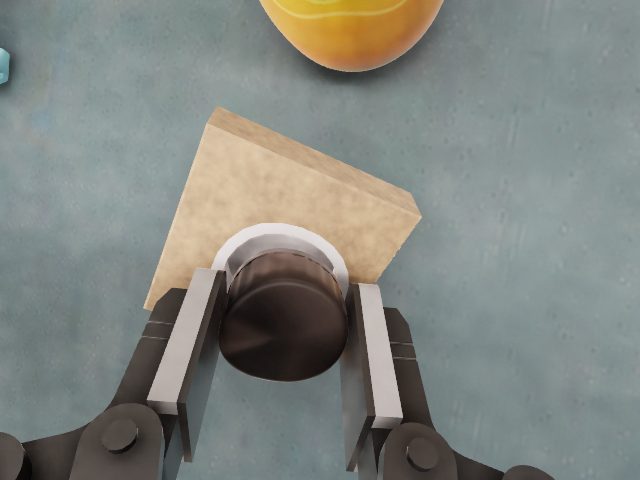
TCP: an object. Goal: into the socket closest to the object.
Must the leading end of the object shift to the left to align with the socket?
Yes

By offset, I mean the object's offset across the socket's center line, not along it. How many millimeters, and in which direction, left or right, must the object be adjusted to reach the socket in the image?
1.7 mm, left

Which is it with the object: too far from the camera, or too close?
Too far from the camera, 0.6 mm.

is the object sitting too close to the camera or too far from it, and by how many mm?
too far from the camera, 0.6 mm

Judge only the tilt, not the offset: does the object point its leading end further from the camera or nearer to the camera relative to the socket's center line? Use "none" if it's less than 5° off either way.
Further

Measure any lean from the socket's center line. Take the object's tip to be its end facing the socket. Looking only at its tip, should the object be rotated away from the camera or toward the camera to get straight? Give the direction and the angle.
Toward the camera, 11°
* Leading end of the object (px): (284, 300)
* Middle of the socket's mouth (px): (278, 283)
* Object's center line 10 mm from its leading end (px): (283, 321)
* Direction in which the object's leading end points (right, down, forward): [-0.06, -0.38, 0.92]
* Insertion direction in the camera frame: [-0.04, -0.55, 0.83]
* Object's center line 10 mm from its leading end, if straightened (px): (282, 327)
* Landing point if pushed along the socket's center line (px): (284, 285)
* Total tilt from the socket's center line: 11°
